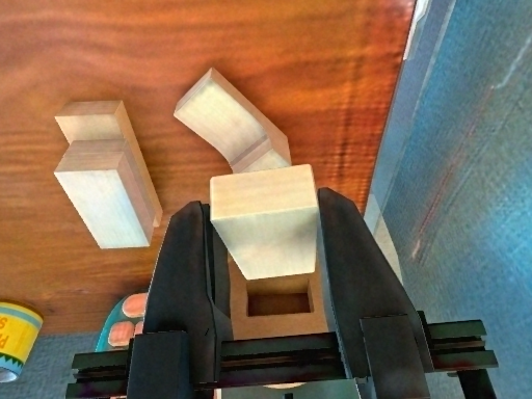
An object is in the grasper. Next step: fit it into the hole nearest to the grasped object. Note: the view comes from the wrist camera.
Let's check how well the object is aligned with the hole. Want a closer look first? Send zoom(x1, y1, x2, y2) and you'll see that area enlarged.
zoom(150, 109, 440, 399)
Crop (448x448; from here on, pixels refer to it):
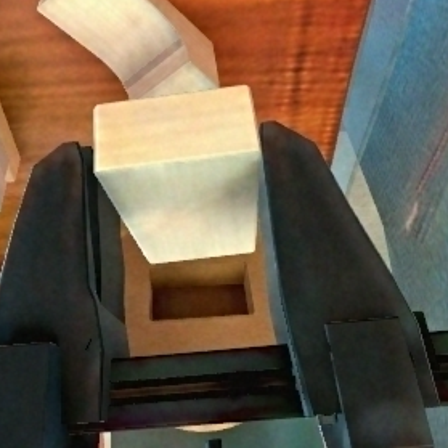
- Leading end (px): (199, 233)
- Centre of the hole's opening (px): (199, 290)
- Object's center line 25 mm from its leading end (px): (191, 201)
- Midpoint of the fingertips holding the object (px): (181, 157)
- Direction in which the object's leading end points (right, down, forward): [0.11, 0.48, 0.87]
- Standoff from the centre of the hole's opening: 33.6 mm
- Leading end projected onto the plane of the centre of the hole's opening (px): (199, 290)
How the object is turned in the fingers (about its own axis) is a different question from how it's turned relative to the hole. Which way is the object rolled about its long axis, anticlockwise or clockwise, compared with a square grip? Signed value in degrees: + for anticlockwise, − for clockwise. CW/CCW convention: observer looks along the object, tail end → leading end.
1
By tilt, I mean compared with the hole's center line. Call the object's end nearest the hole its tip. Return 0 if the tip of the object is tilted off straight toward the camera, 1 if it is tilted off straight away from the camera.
1
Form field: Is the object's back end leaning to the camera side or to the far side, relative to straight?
The back end leans 16° to the camera side.
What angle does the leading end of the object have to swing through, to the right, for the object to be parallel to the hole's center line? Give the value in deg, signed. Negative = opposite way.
-4
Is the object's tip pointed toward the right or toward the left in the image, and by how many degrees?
Toward the right, 4°
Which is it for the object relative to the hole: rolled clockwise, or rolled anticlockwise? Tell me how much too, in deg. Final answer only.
1° anticlockwise
